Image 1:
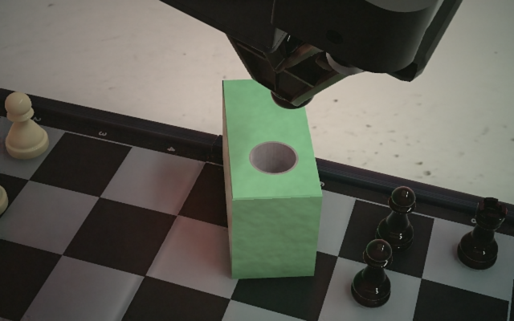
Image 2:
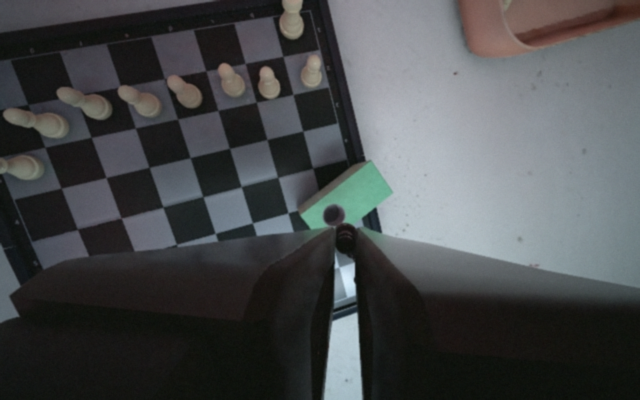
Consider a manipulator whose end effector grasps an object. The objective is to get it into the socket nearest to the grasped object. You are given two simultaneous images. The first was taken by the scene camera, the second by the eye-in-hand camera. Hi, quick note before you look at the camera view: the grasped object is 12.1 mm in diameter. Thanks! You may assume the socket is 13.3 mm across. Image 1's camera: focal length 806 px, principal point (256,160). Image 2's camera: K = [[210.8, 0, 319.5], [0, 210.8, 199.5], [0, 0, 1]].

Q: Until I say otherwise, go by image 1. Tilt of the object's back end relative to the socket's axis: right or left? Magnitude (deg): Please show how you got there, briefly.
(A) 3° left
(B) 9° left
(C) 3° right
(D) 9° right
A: Leading end at (293,92)
20 mm back along its center line: (284,41)
If it were straight, that would be at (297,30)
The difference has a component of 13.0 px left
At about 3.97 px/mm, that's 13.0 / 3.97 = 3.3 mm
Its back end leans asin(3.3 / 20) = 9° that way, so its leading end points right
So: B
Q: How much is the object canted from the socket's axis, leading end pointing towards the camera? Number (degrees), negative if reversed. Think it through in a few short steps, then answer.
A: Leading end at (293,92)
20 mm back along its center line: (284,41)
If it were straight, that would be at (297,30)
The difference has a component of 9.4 px towards the camera
At about 2.25 px/mm, that's 9.4 / 2.25 = 4.2 mm
Its back end leans asin(4.2 / 20) = 12° that way, so its leading end points away from the camera
So: -12
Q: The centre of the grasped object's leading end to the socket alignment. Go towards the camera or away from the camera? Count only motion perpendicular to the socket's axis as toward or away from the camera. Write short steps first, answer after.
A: Image 1: leading end at (293,92), socket at (273,157)
Image 2: leading end at (345,235), socket at (334,215)
Let g be the gap along the axis, d the offset away from image 1's camera, and s the offset to the right in image 1
s ≈ 4.5 mm
In image 1 it looks 17.8 mm out along the axis: 0.73 g + 0.68 d - 0.01 s = 17.8
In image 2 it looks 4.5 mm across the axis (down is positive): -0.91 d + 0.42 s = 4.5
Solving: g = 27.1 mm, d = -2.9 mm
So: away
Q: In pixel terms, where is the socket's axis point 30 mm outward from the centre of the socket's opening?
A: (277,76)
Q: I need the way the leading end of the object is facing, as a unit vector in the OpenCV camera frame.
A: [0.15, 0.57, 0.80]
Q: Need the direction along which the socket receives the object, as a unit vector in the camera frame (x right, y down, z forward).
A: [-0.02, 0.73, 0.68]
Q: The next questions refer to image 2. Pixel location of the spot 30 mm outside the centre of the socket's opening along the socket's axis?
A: (347,225)
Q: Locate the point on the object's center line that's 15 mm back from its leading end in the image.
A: (345,242)
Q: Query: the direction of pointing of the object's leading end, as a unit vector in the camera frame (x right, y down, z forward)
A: [0.12, -0.04, 0.99]
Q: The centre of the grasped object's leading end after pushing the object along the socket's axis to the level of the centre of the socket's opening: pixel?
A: (333,224)
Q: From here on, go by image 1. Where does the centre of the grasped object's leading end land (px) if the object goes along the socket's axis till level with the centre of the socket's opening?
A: (288,165)
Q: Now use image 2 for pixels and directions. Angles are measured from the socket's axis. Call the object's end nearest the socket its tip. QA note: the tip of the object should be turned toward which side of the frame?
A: Left
